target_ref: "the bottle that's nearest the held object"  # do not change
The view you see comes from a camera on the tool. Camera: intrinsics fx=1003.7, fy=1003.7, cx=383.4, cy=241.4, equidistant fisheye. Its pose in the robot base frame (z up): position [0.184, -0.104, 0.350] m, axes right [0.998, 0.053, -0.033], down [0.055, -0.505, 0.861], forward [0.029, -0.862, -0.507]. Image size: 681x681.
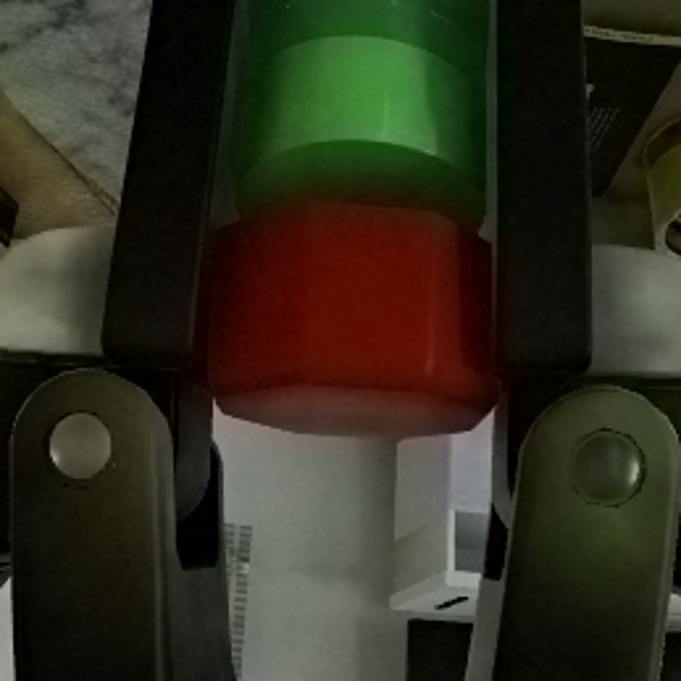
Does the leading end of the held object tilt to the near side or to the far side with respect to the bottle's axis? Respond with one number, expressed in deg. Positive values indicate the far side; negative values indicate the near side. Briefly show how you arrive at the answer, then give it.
Leading end at (359, 258)
10 mm back along its center line: (352, 373)
If it were straight, that would be at (353, 367)
The difference has a component of 7.4 px to the far side
At about 4.86 px/mm, that's 7.4 / 4.86 = 1.5 mm
Its rear end leans asin(1.5 / 10) = 9° that way, so its leading end points to the near side
So: -9

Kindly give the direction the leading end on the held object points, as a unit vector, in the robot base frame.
[0.00, 0.15, -0.99]

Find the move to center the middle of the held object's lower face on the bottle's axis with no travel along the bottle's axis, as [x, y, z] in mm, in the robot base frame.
[-0.2, 0.1, 0.0]

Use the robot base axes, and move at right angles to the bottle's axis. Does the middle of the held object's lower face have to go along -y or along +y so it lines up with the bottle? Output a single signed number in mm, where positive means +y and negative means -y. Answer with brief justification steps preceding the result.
Move right ≈ -0.2 mm, along [1.00, 0.00, 0.00]
Move to the far side ≈ -0.1 mm, along [0.00, -1.00, 0.00]
y: -0.2 × 0.0 + -0.1 × -1.0 = 0.1 mm
So: 0.1

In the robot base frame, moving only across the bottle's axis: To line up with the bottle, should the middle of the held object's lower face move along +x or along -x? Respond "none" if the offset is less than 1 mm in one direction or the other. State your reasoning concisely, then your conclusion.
Move right ≈ -0.2 mm, along [1.00, 0.00, 0.00]
Move to the far side ≈ -0.1 mm, along [0.00, -1.00, 0.00]
x: -0.2 × 1.0 + -0.1 × 0.0 = -0.2 mm
So: none

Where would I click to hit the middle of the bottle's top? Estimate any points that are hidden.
(359, 214)

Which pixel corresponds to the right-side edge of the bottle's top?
(486, 221)

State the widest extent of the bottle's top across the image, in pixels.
255

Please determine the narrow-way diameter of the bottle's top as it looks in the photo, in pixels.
135

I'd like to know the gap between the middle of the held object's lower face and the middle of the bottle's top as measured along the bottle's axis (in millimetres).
4.3

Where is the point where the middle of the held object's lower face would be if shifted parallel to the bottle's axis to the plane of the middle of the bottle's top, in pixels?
(361, 215)

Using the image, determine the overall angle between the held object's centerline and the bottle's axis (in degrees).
9
